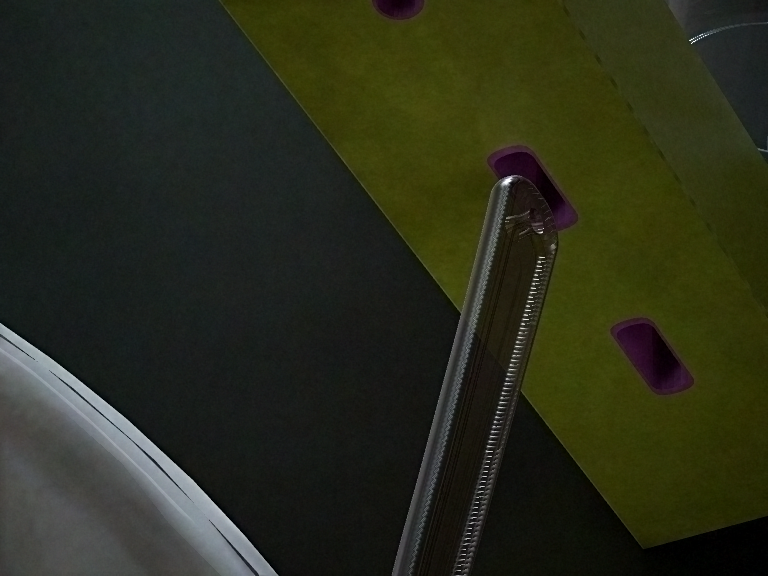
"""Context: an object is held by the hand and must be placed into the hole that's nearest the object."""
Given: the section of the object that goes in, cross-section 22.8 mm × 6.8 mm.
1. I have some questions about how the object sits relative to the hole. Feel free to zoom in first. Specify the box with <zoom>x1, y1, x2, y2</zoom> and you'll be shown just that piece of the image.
<zoom>350, 0, 720, 370</zoom>
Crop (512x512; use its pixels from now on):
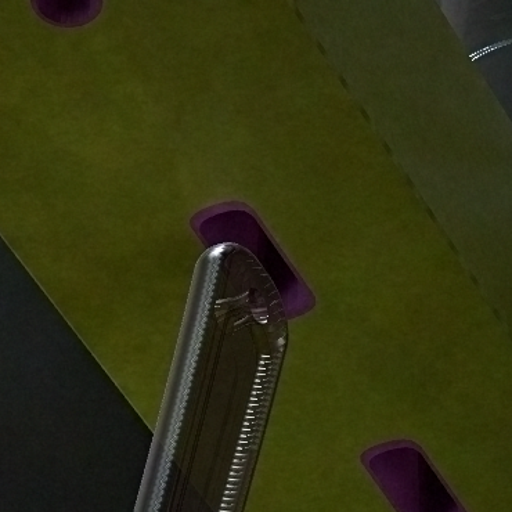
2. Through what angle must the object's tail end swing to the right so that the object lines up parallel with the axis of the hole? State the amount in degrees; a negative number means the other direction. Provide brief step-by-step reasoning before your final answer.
Leading end at x=250, y=270
50 mm back along its center line: x=197, y=471
If it were straight, that would be at x=242, y=498
The difference has a component of 45.4 px to the left
At about 6.32 px/mm, that's 45.4 / 6.32 = 7.2 mm
Its tail end leans asin(7.2 / 50) = 8° that way, so its leading end points to the right
Final answer: 8
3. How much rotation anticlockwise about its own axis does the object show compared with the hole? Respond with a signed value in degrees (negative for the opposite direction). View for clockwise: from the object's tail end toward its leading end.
4
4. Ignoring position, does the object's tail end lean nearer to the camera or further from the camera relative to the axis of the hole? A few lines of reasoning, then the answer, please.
If it were straight, the object would be seen about 46° from end-on
It's seen about 41° from end-on
Its tail end leans 46 - 41 = 5° nearer to the camera, so its leading end points further from the camera
Final answer: nearer
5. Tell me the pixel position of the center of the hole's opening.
x=253, y=262
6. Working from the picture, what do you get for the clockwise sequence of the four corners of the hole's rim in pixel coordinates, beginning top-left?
x=192, y=222, x=245, y=204, x=313, y=301, x=261, y=318
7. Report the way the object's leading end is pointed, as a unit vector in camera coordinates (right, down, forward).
[0.20, -0.66, 0.72]
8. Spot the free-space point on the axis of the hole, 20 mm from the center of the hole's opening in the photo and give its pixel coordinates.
x=250, y=350
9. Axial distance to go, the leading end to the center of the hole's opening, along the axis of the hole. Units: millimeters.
2.1 mm
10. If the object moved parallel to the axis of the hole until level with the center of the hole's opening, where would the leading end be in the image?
x=250, y=261
